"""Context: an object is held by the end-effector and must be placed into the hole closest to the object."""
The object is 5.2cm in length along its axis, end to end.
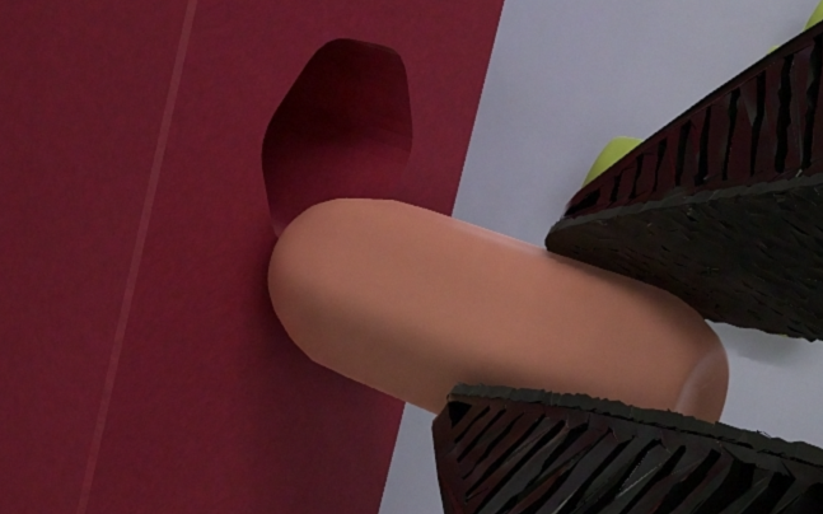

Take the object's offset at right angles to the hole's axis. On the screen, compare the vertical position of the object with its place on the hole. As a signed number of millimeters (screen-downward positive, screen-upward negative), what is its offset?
+13.9 mm
